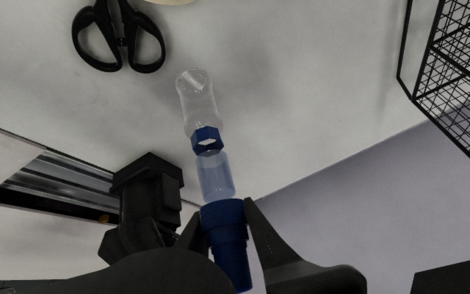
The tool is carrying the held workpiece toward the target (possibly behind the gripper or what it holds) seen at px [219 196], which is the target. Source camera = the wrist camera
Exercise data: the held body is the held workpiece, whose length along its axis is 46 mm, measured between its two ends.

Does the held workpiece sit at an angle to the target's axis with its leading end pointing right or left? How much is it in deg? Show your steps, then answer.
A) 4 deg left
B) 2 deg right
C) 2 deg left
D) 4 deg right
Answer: Leading end at [222, 206]
30 mm back along its center line: [231, 260]
If it were straight, that would be at [234, 258]
The difference has a component of 3.6 px left
At about 1.88 px/mm, that's 3.6 / 1.88 = 1.9 mm
Its back end leans asin(1.9 / 30) = 4° that way, so its leading end points right
So: D
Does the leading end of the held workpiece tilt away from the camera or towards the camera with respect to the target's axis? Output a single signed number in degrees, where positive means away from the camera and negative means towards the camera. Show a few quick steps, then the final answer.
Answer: If it were straight, the held workpiece would be seen about 67° from end-on
It's seen about 74° from end-on
Its back end leans 74 - 67 = 7° away from the camera, so its leading end points towards the camera
So: -7
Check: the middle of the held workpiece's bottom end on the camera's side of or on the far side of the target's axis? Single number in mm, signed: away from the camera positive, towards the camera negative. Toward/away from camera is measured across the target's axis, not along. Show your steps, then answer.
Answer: Leading end at [222, 206], target at [219, 196]
Gap along the axis ≈ 5.5 mm
Pushed straight on, it lands at [220, 197]
Its miss has a component of 1.1 px away from the camera
Scale that way ≈ 0.69 px/mm
Offset = 1.1 / 0.69 = 1.6 mm
So: 1.6
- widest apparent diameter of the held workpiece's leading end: 46 px
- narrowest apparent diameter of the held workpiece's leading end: 13 px
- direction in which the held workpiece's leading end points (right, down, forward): [-0.19, -0.85, 0.49]
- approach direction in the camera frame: [-0.25, -0.77, 0.58]
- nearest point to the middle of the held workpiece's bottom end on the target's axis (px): [221, 205]
